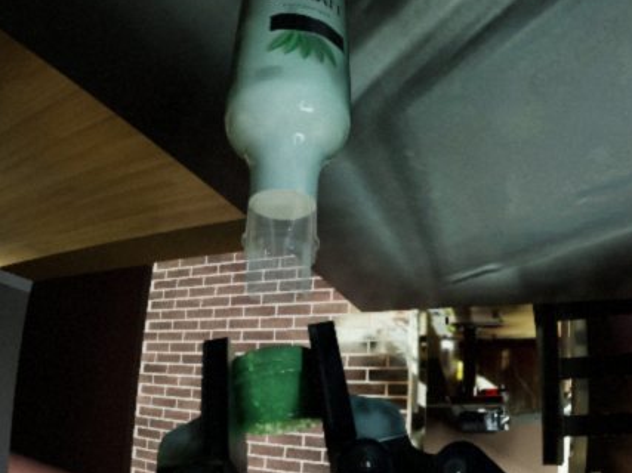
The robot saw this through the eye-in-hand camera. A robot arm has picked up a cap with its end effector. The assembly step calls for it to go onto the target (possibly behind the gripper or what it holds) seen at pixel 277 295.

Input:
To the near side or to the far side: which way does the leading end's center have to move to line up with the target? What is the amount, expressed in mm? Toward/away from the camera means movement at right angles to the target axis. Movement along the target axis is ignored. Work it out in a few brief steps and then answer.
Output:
Leading end at (272, 360), target at (277, 295)
Gap along the axis ≈ 21.8 mm
Pushed straight on, it lands at (277, 287)
Its miss has a component of 7.6 px to the near side
Scale that way ≈ 0.89 px/mm
Offset = 7.6 / 0.89 = 8.5 mm
Answer: 8.5 mm to the far side
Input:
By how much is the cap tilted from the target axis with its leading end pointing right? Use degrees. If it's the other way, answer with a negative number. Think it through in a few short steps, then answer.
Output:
Leading end at (272, 360)
10 mm back along its center line: (277, 394)
If it were straight, that would be at (270, 395)
The difference has a component of 6.9 px right
At about 3.55 px/mm, that's 6.9 / 3.55 = 1.9 mm
Its rear end leans asin(1.9 / 10) = 11° that way, so its leading end points left
Answer: -11
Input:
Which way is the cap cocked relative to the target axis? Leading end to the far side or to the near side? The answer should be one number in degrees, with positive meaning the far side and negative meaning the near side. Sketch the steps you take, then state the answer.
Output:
If it were straight, the cap would be seen about 83° from end-on
It's seen about 72° from end-on
Its rear end leans 83 - 72 = 11° to the near side, so its leading end points to the far side
Answer: 11
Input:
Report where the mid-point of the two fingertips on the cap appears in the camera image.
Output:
(273, 349)
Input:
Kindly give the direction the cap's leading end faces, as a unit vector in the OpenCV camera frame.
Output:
[-0.14, -0.90, 0.41]
